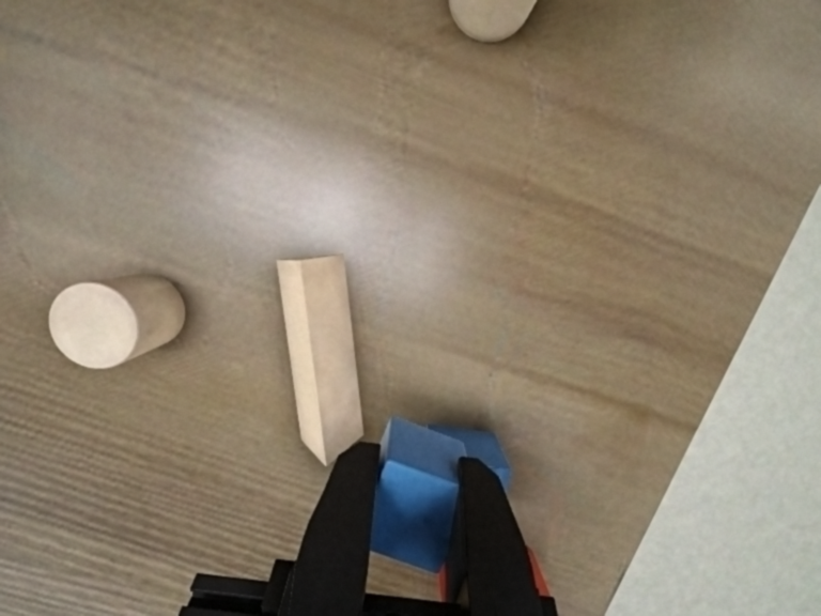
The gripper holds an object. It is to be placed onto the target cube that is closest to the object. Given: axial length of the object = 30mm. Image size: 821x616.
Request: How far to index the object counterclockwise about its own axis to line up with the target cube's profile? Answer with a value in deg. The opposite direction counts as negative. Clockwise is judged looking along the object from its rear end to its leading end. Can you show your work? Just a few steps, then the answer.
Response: Across its leading end, its midline runs from [376, 450] to [448, 476]
Matched to the target cube, that would run from [374, 458] to [450, 468]
So it's rolled about 13° clockwise
=> 13
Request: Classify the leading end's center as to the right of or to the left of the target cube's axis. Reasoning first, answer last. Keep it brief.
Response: Leading end at [412, 463], target cube at [464, 502]
Gap along the axis ≈ 0.8 mm
Pushed straight on, it lands at [412, 462]
Its miss has a component of 45.9 px left
Scale that way ≈ 2.81 px/mm
Offset = 45.9 / 2.81 = 16.3 mm
=> Left
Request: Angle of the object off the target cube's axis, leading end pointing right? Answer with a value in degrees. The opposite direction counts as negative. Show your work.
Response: Leading end at [412, 463]
20 mm back along its center line: [413, 497]
If it were straight, that would be at [413, 498]
The difference has a component of 0.6 px left
At about 3.29 px/mm, that's 0.6 / 3.29 = 0.2 mm
Its rear end leans asin(0.2 / 20) = 1° that way, so its leading end points right
=> 1
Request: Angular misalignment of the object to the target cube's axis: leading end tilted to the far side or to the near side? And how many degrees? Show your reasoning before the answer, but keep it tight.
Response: If it were straight, the object would be seen about 30° from end-on
It's seen about 30° from end-on
Its rear end leans 30 - 30 = 0°
=> 0°
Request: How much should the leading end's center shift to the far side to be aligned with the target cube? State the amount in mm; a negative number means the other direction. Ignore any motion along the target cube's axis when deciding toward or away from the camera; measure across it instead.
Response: 18.0
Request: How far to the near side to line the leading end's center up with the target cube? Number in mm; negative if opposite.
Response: -18.0
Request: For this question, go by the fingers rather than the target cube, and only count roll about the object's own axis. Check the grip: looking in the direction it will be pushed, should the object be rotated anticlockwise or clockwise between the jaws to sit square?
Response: It should be rotated anticlockwise between the jaws.
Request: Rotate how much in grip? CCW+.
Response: +14°
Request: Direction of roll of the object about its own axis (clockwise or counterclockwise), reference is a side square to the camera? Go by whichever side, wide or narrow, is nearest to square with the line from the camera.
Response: Clockwise
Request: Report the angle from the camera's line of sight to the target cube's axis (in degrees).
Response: 35
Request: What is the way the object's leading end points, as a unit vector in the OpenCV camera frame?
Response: [0.00, -0.17, 0.99]
